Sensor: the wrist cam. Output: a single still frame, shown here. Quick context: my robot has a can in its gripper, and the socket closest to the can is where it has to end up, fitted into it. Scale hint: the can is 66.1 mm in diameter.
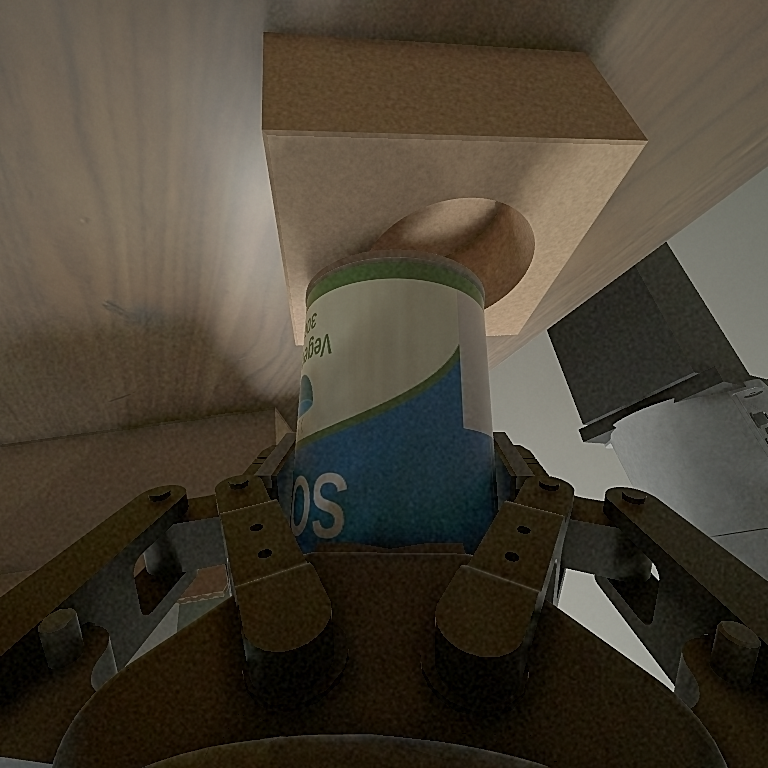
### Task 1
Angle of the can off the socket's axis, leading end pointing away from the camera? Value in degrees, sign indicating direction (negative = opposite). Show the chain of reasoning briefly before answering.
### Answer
If it were straight, the can would be seen about 52° from end-on
It's seen about 61° from end-on
Its rear end leans 61 - 52 = 9° farther from the camera, so its leading end points closer to the camera
Answer: -9
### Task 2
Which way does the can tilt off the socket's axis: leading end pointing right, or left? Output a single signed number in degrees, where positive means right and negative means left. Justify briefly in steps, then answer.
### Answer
Leading end at (394, 303)
50 mm back along its center line: (394, 434)
If it were straight, that would be at (416, 425)
The difference has a component of 25.8 px left
At about 3.01 px/mm, that's 25.8 / 3.01 = 8.6 mm
Its rear end leans asin(8.6 / 50) = 10° that way, so its leading end points right
Answer: +10
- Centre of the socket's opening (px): (447, 272)
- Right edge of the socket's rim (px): (534, 250)
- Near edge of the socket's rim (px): (438, 202)
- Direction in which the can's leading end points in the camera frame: [0.01, -0.95, 0.31]
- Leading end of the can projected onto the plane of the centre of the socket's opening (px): (390, 280)
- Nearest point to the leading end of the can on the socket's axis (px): (453, 295)
